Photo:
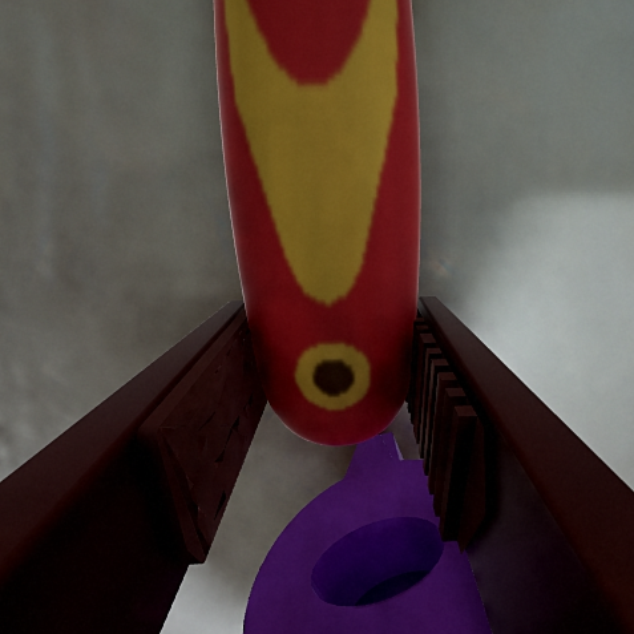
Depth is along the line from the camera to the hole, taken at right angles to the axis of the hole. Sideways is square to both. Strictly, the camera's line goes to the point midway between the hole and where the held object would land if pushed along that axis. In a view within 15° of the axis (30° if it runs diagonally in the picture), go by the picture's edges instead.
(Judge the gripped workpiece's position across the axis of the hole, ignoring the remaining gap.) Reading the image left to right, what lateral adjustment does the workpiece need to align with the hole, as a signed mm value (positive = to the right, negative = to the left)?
-4.9 mm
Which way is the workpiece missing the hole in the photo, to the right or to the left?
It's missing it to the right.
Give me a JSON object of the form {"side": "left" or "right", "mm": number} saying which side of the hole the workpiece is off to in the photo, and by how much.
{"side": "right", "mm": 4.9}
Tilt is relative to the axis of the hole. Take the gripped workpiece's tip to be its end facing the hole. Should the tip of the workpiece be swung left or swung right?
It should be swung right.
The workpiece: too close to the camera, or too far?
Too far
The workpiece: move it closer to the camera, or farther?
Closer
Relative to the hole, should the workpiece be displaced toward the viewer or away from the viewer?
Toward the viewer
